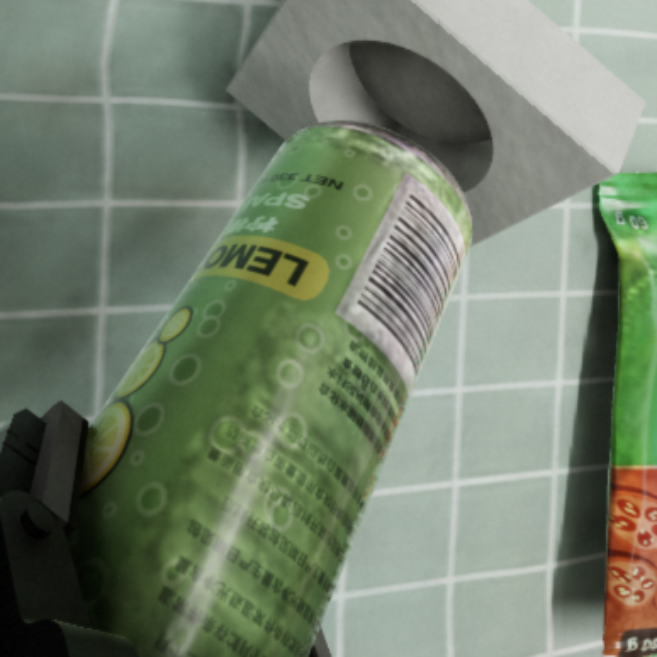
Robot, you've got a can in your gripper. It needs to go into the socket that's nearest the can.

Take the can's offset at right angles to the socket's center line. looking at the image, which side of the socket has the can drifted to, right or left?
right

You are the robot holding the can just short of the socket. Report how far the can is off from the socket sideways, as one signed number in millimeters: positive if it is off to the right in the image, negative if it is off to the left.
+6.0 mm

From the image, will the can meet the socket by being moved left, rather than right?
Yes

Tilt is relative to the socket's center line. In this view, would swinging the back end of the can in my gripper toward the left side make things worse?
No

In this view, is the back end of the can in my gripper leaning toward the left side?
No
